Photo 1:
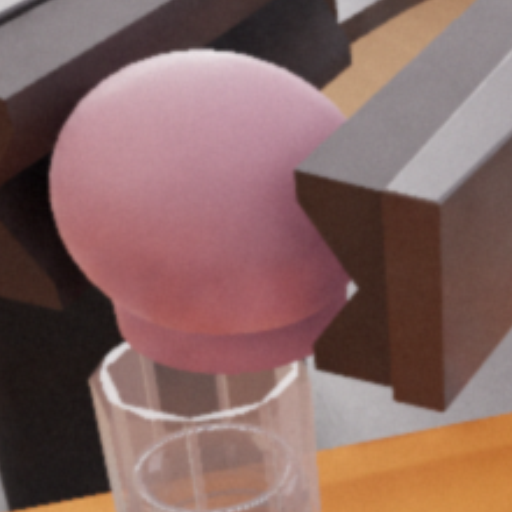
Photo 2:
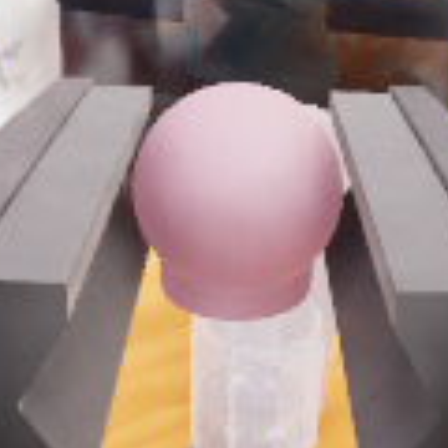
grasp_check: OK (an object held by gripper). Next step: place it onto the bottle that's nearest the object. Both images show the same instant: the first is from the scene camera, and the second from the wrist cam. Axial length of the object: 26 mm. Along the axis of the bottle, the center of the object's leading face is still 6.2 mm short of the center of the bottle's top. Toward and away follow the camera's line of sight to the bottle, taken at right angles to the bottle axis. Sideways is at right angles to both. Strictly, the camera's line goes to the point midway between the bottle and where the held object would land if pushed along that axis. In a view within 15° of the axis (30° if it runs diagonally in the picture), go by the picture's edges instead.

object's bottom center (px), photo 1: [237, 314]
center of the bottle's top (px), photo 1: [202, 368]
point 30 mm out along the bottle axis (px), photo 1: [162, 79]
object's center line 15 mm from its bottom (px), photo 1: [221, 176]
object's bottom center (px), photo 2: [235, 282]
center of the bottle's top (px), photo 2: [258, 316]
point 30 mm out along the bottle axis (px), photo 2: [269, 101]
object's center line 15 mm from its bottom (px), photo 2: [238, 173]
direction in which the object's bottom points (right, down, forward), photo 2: [-0.03, 0.92, 0.40]
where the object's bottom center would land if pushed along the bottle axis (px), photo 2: [234, 322]
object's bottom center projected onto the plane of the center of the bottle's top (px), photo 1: [243, 366]

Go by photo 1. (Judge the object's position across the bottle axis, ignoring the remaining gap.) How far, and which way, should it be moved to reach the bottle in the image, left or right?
3.5 mm left

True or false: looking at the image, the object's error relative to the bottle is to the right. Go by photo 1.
True
